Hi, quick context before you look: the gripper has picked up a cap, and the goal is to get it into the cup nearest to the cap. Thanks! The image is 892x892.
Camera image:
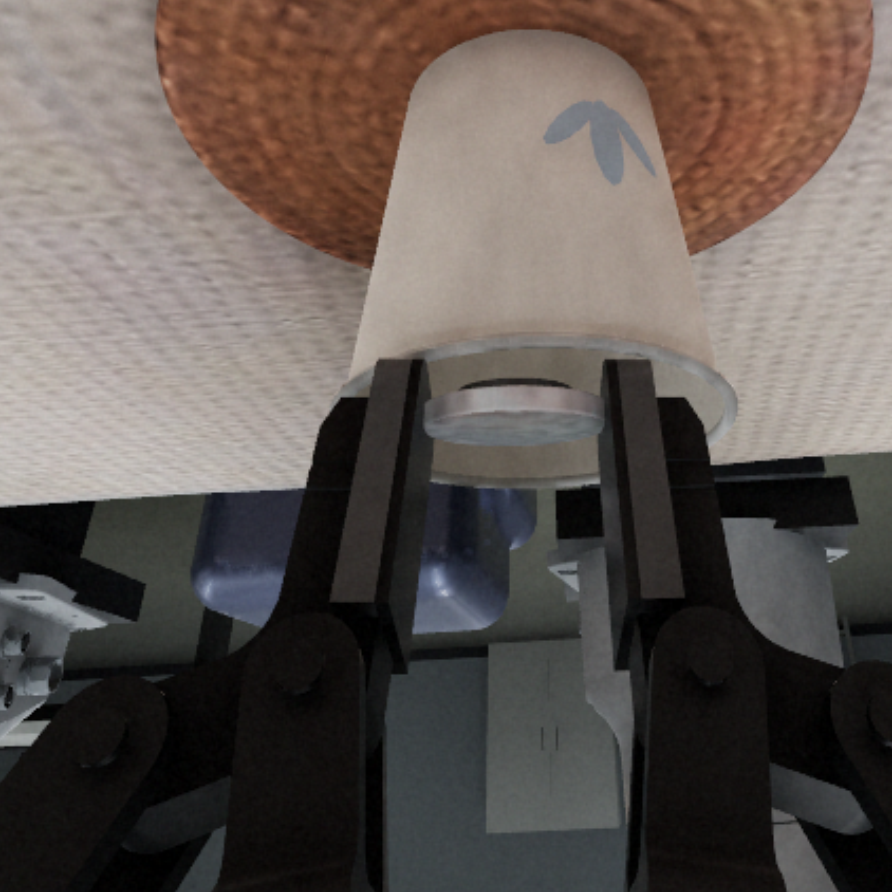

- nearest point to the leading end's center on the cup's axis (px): (536, 444)
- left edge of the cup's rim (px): (343, 436)

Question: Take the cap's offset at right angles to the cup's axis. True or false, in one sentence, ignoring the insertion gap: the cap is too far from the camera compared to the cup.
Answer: False, it is not too far from the camera.

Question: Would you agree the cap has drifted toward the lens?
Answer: Yes
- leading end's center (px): (515, 391)

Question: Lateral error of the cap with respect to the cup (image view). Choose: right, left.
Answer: Left
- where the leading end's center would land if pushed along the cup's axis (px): (515, 377)
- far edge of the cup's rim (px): (535, 486)
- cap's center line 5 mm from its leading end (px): (515, 423)

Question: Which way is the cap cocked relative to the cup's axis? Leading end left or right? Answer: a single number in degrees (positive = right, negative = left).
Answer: 0

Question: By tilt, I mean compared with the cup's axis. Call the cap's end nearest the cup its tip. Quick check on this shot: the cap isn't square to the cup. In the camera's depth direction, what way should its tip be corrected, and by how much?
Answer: Away from the camera, 9°

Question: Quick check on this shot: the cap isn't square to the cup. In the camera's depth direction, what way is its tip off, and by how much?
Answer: Toward the camera, 9°
